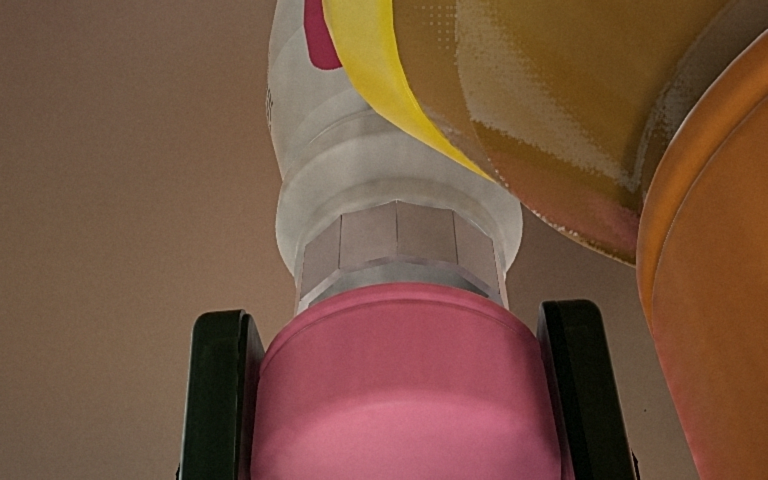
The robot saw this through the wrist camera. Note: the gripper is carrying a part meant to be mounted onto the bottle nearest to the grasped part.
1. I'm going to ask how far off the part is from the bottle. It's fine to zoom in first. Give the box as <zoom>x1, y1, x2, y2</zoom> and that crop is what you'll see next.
<zoom>180, 30, 630, 480</zoom>
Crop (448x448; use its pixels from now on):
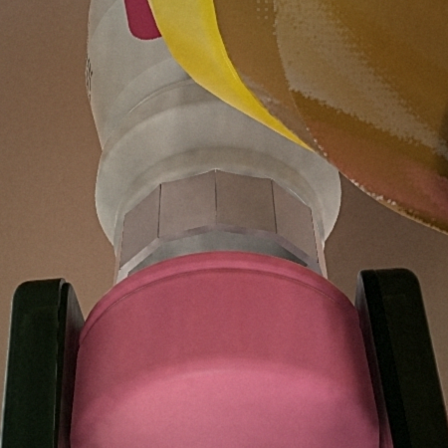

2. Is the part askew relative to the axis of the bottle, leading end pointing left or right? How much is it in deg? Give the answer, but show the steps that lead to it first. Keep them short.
Leading end at (222, 351)
10 mm back along its center line: (224, 410)
If it were straight, that would be at (223, 411)
The difference has a component of 0.8 px right
At about 7.72 px/mm, that's 0.8 / 7.72 = 0.1 mm
Its tail end leans asin(0.1 / 10) = 1° that way, so its leading end points left
Answer: Left, 1°

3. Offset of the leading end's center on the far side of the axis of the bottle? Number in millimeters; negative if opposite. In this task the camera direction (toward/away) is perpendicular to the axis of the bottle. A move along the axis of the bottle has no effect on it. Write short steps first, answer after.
Leading end at (222, 351), bottle at (220, 304)
Gap along the axis ≈ 14.0 mm
Pushed straight on, it lands at (220, 278)
Its miss has a component of 26.2 px toward the camera
Scale that way ≈ 4.54 px/mm
Offset = 26.2 / 4.54 = 5.8 mm
Answer: -5.8

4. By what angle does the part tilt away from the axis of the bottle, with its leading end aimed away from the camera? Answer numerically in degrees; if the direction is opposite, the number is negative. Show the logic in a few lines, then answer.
Leading end at (222, 351)
10 mm back along its center line: (224, 410)
If it were straight, that would be at (223, 411)
The difference has a component of 0.7 px toward the camera
At about 4.65 px/mm, that's 0.7 / 4.65 = 0.2 mm
Its tail end leans asin(0.2 / 10) = 1° that way, so its leading end points away from the camera
Answer: +1
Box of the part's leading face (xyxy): [78, 245, 365, 436]
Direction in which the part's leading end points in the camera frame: [-0.01, -0.64, 0.76]
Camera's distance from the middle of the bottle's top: 13.6 cm
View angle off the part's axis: 49°
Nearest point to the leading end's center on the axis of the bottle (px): (222, 377)
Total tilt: 1°
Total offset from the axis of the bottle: 5.8 mm
